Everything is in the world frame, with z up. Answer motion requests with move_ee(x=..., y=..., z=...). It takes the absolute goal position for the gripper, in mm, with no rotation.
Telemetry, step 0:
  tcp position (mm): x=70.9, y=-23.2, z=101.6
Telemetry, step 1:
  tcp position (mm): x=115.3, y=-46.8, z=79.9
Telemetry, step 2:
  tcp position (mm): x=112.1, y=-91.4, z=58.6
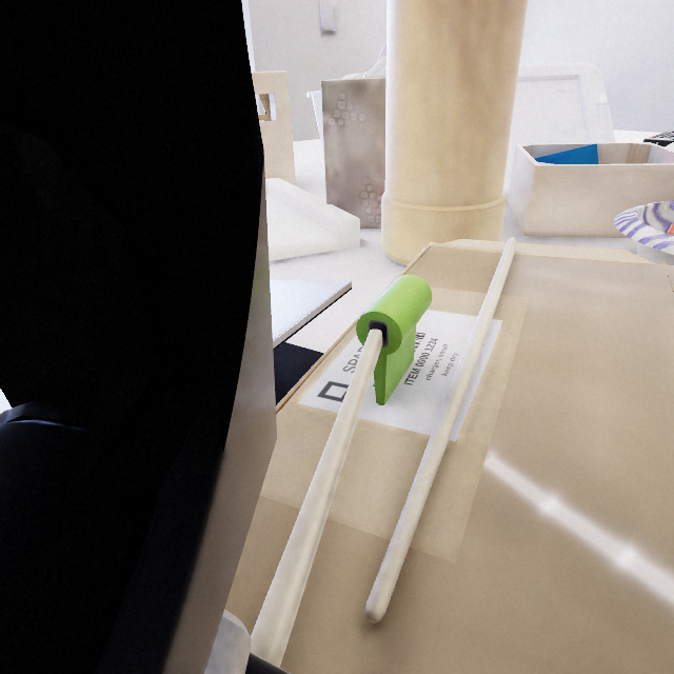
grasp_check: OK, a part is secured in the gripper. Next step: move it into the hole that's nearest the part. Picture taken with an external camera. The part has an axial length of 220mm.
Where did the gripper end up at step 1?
x=115.3, y=-46.8, z=79.9
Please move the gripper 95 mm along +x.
move_ee(x=207.1, y=-91.4, z=58.6)
